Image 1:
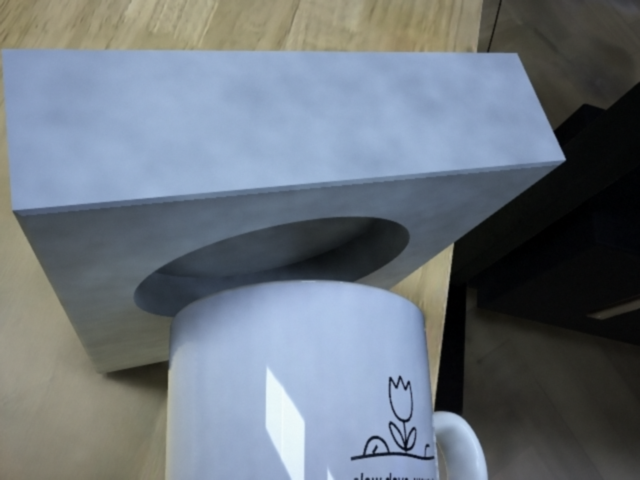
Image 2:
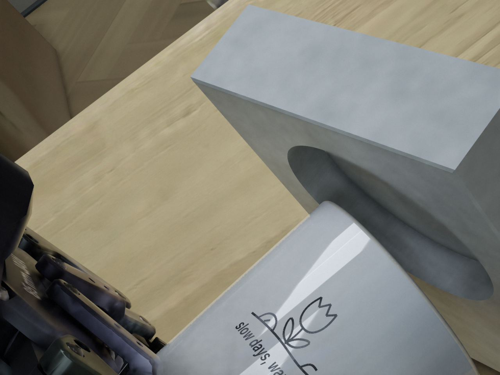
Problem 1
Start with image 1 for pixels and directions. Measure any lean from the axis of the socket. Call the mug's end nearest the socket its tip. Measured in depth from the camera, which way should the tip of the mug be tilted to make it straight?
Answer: Toward the camera
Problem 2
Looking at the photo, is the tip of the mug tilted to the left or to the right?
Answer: To the right.
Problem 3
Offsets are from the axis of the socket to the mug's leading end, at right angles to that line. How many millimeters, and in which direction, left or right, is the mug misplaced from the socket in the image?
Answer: 2.7 mm, right
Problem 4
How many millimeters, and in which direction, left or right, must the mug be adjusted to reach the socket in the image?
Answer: 2.7 mm, left
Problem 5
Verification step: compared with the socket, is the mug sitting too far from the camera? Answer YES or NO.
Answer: YES
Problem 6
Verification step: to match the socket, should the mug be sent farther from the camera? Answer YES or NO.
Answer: NO
